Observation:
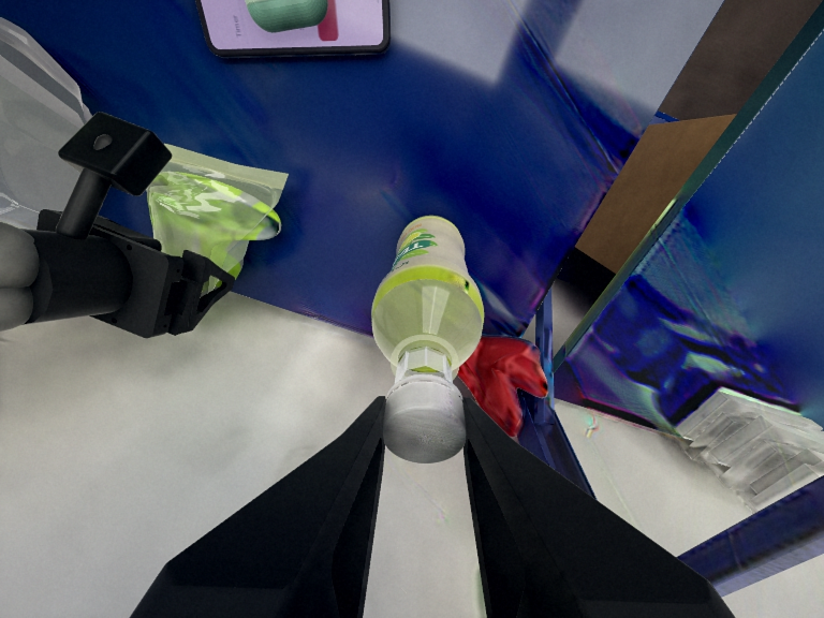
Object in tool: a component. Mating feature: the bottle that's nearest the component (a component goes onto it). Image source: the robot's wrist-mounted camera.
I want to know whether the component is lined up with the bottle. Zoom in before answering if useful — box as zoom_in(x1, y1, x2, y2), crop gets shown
zoom_in(380, 340, 490, 450)
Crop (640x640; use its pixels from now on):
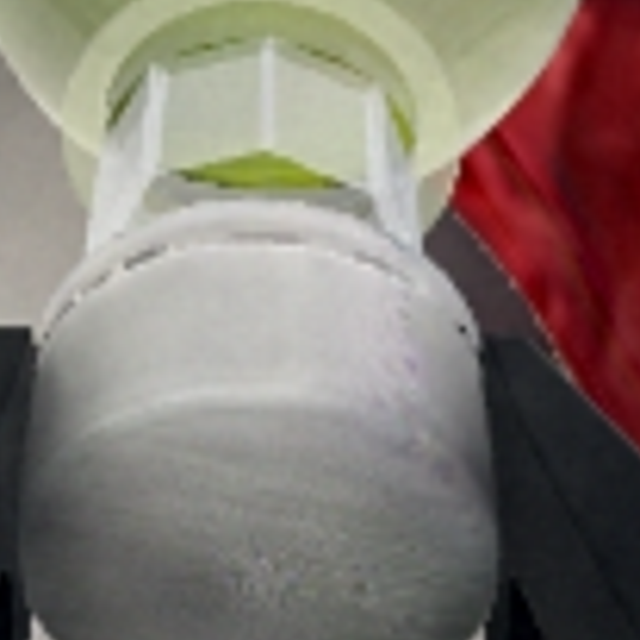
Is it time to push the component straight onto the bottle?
Not yet. Shift the component 2 mm closer to the camera. Then push it straight on.
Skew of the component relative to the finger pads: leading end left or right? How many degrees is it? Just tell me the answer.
1° right
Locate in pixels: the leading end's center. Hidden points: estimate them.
[258, 373]
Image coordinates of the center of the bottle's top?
[255, 269]
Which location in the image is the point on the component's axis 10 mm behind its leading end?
[256, 494]
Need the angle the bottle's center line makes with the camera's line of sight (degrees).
43
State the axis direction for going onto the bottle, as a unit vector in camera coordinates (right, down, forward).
[0.05, -0.47, 0.88]
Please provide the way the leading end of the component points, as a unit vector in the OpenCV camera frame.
[0.05, -0.48, 0.88]
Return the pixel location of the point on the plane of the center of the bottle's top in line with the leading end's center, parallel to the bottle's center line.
[260, 288]
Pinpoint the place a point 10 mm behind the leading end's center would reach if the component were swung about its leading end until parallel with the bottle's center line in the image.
[255, 493]
